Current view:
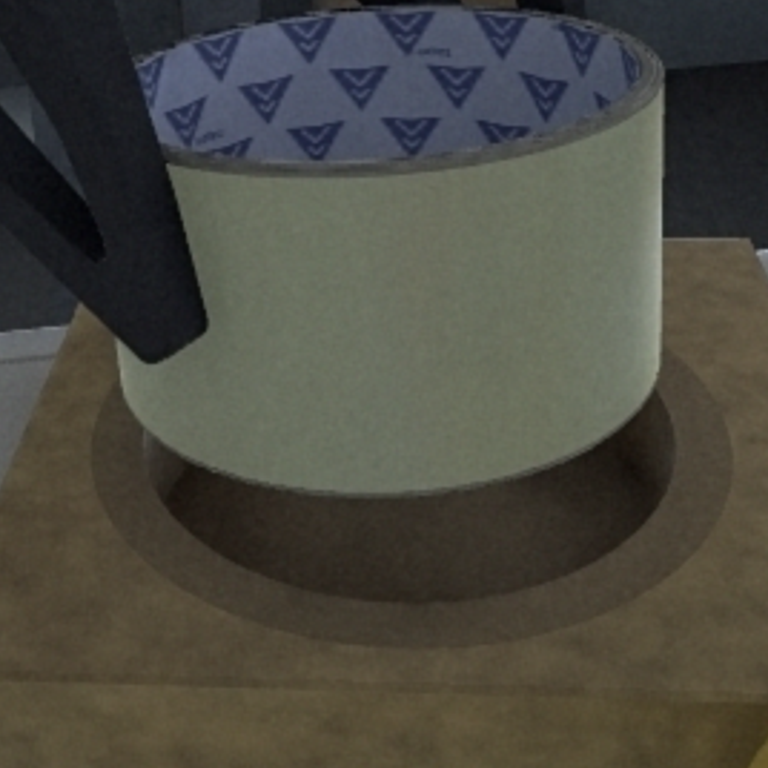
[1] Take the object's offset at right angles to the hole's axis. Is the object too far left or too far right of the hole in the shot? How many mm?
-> Left, 2.8 mm

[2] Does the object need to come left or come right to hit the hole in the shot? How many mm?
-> Right, 2.8 mm

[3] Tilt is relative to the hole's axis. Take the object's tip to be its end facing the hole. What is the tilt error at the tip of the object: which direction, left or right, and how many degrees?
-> Right, 2°

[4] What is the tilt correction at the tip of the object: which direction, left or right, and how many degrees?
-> Left, 2°

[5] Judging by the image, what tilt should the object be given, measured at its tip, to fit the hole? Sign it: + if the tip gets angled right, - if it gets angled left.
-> -2°

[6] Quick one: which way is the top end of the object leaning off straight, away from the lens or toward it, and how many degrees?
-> Away from the lens, 4°

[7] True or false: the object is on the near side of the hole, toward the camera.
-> True
